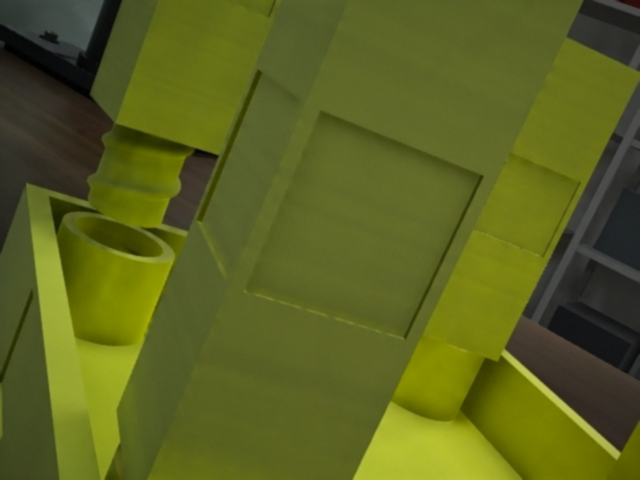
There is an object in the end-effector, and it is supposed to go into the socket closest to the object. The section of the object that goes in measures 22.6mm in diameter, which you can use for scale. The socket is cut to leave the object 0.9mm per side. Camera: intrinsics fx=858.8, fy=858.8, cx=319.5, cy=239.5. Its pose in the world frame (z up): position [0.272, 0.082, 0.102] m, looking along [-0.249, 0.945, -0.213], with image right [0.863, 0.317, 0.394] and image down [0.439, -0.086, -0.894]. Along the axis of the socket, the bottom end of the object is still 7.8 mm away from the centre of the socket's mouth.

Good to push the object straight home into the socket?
Not yet. Move the object 1.3 mm right and 3.4 mm farther from the camera. Then push it straight in.
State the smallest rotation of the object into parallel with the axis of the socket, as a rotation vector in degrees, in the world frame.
[0, 1, 0]
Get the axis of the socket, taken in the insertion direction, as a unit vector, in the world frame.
[0.00, 0.00, -1.00]
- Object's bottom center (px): x=124, y=212
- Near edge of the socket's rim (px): x=115, y=250
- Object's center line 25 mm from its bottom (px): x=155, y=126
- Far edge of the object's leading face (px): x=127, y=203
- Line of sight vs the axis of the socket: 73°
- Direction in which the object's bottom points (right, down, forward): [-0.38, 0.90, 0.21]
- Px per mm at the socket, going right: 3.7
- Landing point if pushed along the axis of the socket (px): x=114, y=238
